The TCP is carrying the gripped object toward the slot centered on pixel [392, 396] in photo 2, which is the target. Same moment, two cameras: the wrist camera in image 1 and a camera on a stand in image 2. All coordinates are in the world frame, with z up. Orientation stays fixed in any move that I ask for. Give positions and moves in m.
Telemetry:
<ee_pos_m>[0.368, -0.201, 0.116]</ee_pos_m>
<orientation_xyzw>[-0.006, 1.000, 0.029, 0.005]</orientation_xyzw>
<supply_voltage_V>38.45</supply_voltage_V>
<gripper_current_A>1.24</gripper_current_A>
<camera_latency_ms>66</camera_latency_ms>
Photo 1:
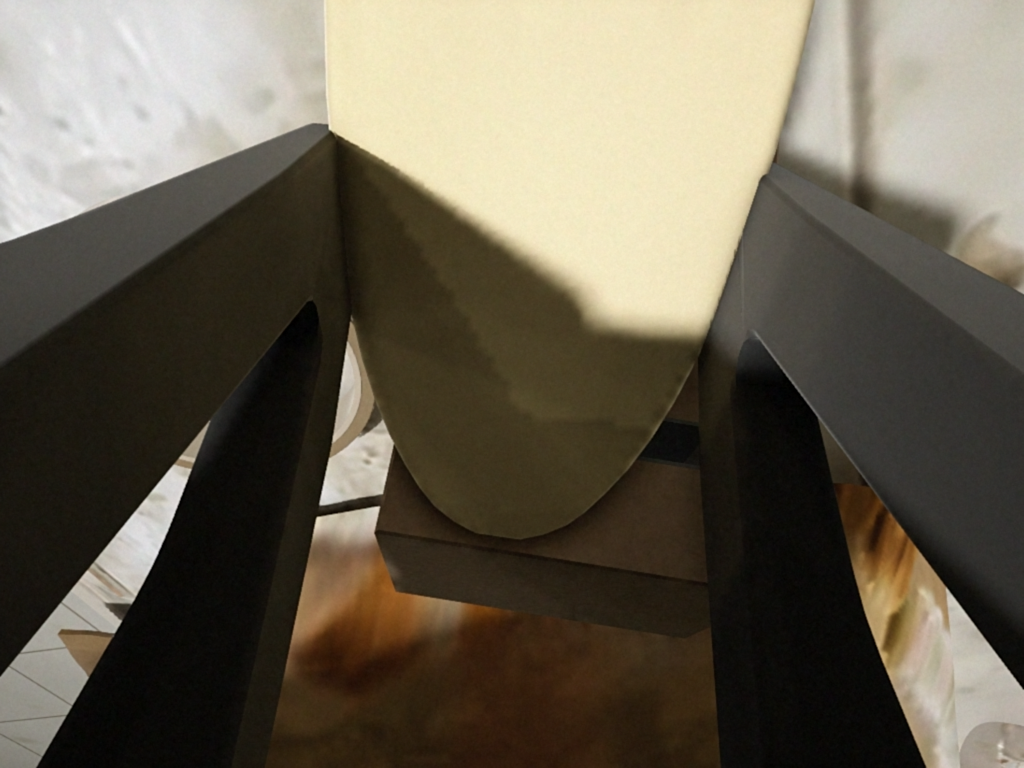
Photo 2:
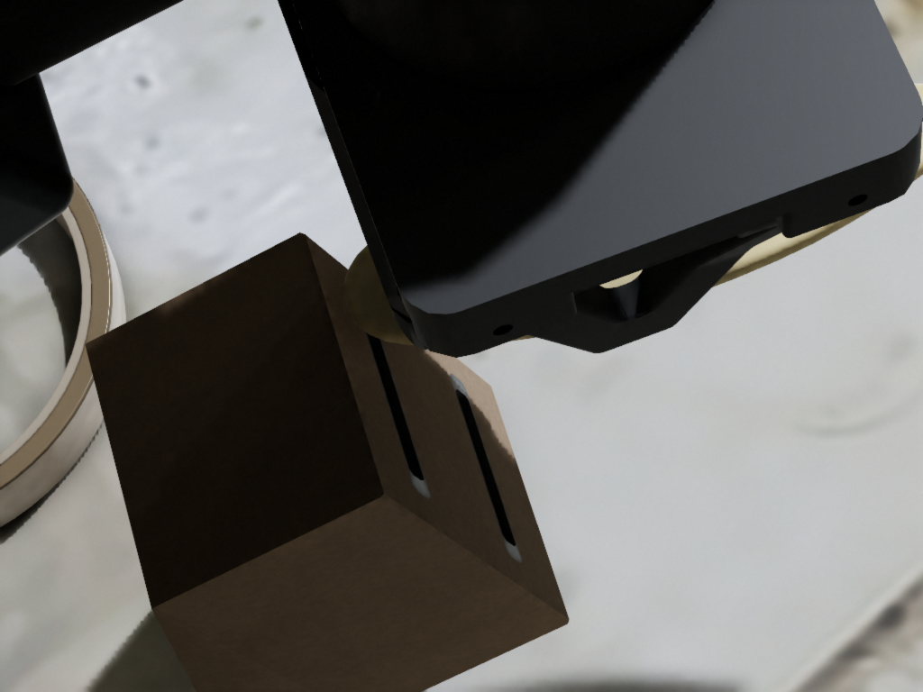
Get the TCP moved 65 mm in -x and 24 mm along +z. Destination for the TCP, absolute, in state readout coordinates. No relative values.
[0.303, -0.201, 0.140]
